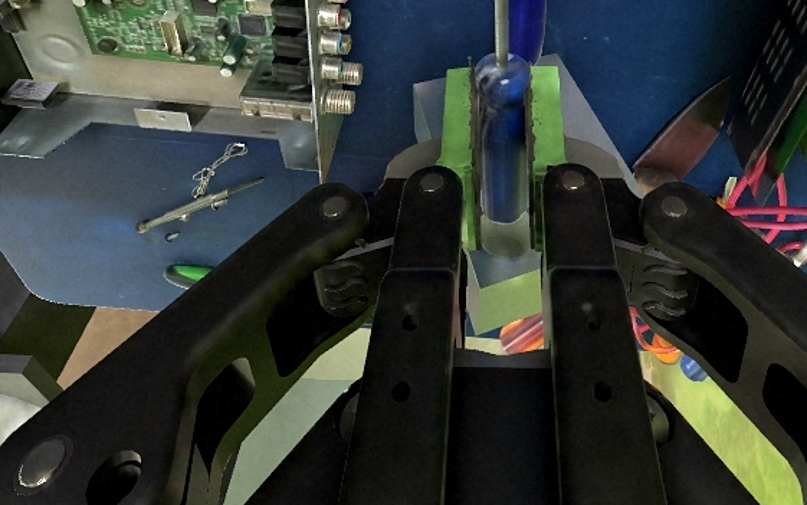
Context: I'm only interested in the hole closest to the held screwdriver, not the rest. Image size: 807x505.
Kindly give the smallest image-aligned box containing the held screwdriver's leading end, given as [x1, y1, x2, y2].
[481, 185, 526, 227]
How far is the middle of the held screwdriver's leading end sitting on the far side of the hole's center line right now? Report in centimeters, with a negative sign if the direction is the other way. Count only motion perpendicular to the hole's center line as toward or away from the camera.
-0.31
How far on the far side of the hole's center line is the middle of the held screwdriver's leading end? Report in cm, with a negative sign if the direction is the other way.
-0.31
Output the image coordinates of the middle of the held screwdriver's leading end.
(503, 205)
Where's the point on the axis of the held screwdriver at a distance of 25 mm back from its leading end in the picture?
(503, 153)
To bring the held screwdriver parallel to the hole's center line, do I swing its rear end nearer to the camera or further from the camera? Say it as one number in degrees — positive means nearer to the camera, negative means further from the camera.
0
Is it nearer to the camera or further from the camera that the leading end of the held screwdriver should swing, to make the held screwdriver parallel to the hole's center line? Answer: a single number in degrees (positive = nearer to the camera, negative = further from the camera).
0
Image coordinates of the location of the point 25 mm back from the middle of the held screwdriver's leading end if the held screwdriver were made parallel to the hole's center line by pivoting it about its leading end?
(510, 155)
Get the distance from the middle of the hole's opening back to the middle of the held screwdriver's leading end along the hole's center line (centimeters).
1.83 cm
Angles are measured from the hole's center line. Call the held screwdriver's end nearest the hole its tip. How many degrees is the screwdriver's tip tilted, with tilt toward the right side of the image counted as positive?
5°
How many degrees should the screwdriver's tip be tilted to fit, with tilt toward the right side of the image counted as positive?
-5°
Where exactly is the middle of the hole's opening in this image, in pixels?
(505, 229)
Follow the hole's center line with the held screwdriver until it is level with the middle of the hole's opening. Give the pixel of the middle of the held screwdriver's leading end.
(499, 238)
